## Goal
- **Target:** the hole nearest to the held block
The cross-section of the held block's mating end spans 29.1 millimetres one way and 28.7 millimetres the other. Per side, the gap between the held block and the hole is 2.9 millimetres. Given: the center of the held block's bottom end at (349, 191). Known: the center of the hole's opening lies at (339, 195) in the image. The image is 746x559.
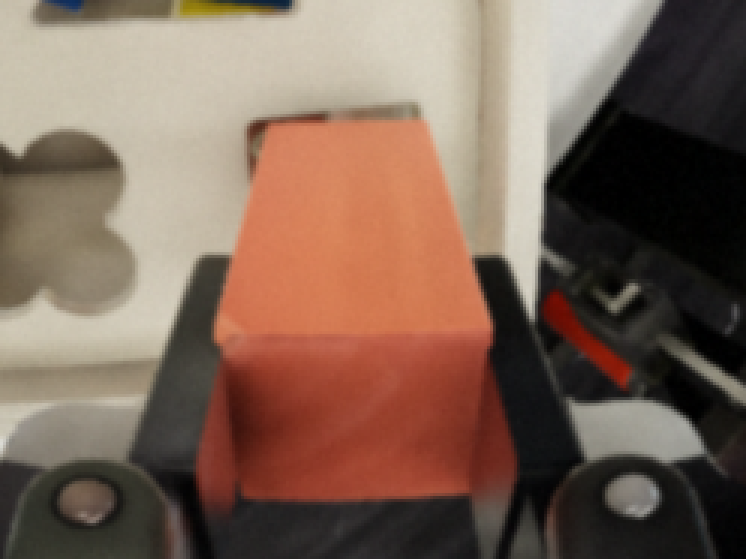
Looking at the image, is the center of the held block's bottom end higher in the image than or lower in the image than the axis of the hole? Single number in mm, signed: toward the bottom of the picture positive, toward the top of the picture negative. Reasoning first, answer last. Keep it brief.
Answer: Leading end at (349, 191), hole at (339, 195)
Gap along the axis ≈ 7.8 mm
Pushed straight in, it lands at (337, 176)
Its miss has a component of 19.2 px toward the top of the picture
Scale that way ≈ 4.67 px/mm
Offset = 19.2 / 4.67 = 4.1 mm
=> -4.1

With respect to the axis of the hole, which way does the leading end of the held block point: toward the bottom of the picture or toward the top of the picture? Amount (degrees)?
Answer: up, 5°

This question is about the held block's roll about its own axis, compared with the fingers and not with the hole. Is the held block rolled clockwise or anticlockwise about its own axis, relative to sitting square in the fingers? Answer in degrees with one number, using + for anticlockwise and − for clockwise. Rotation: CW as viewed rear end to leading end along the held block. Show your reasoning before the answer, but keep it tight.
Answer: Across its leading end, its midline runs from (272, 192) to (427, 187)
Square in the fingers, that would run from (271, 190) to (427, 190)
So it's rolled about 2° anticlockwise
=> 2

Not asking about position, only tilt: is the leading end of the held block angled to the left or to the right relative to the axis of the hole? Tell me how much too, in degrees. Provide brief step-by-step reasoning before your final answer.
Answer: Leading end at (349, 191)
50 mm back along its center line: (356, 373)
If it were straight, that would be at (477, 330)
The difference has a component of 113.8 px to the left
At about 7.73 px/mm, that's 113.8 / 7.73 = 14.7 mm
Its rear end leans asin(14.7 / 50) = 17° that way, so its leading end points to the right
=> right, 17°
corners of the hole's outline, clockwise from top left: (245, 121), (420, 100), (420, 256), (257, 285)
